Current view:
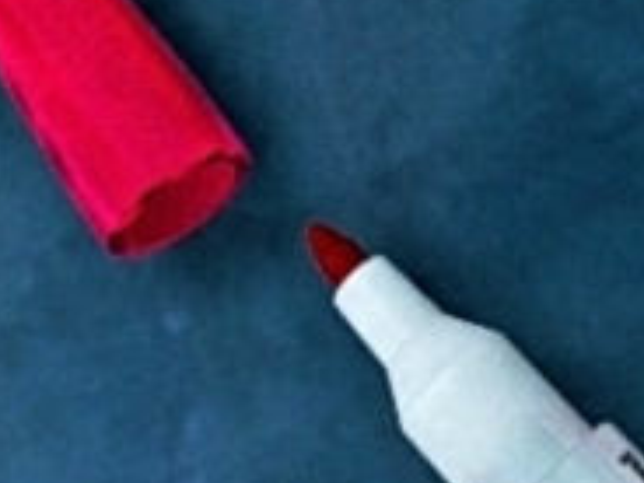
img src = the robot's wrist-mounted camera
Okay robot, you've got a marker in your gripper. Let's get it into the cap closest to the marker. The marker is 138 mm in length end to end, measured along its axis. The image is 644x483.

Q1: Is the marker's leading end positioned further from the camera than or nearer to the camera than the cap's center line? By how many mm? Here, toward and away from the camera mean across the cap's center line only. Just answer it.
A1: 0 mm
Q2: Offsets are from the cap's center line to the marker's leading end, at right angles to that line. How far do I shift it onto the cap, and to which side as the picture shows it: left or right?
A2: 9 mm to the left
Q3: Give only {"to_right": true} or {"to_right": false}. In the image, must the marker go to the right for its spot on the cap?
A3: {"to_right": false}
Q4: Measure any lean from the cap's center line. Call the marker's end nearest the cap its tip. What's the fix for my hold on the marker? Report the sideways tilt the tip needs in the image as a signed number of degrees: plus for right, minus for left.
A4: 6°
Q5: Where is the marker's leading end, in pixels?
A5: x=311, y=227
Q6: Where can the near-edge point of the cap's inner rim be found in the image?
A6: x=166, y=186
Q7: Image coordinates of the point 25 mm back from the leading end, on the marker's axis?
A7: x=491, y=424
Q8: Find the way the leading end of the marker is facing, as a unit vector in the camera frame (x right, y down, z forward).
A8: [-0.65, -0.62, 0.43]
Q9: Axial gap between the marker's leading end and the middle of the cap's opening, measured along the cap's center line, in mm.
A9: 10 mm
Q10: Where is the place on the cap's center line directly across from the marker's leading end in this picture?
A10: x=236, y=283
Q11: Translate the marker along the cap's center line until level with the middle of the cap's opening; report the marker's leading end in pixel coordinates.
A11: x=254, y=150
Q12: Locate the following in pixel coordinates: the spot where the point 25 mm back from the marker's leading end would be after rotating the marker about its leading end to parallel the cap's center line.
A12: x=470, y=444
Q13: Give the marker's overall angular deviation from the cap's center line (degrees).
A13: 6°
